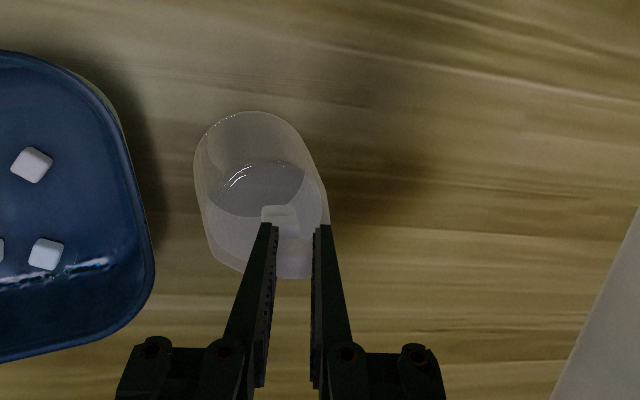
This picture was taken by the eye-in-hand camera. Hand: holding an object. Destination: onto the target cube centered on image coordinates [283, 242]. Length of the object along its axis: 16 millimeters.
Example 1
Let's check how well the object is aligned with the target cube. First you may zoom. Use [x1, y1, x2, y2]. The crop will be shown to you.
[230, 200, 330, 300]
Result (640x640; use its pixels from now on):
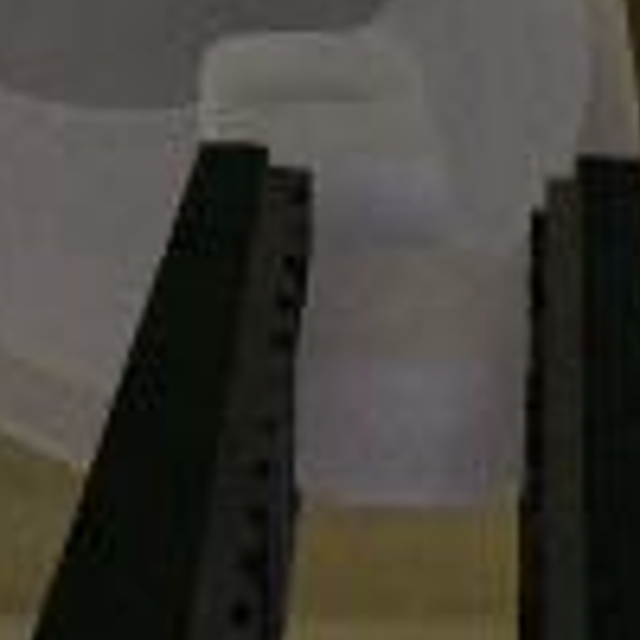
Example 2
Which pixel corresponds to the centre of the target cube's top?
[341, 270]
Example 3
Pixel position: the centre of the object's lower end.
[418, 314]
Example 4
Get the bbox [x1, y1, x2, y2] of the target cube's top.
[236, 168, 448, 370]
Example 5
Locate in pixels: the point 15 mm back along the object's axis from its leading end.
[410, 430]
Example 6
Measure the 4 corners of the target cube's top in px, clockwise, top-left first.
[237, 180], [448, 168], [441, 355], [236, 370]
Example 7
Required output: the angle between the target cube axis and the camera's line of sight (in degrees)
29°
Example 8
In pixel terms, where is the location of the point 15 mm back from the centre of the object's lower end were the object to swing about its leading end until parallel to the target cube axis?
[459, 421]
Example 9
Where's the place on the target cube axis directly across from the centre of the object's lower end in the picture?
[349, 292]
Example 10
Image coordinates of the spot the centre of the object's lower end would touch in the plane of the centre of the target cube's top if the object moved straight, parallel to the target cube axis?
[410, 292]
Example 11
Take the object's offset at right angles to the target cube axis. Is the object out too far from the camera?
Yes
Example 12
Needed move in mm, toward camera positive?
3.6 mm
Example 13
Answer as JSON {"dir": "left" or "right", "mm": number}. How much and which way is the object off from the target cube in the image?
{"dir": "right", "mm": 4.1}
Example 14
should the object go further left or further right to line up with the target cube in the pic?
further left
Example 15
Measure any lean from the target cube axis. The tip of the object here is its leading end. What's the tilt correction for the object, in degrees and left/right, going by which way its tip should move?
12° left
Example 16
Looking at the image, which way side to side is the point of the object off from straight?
Right
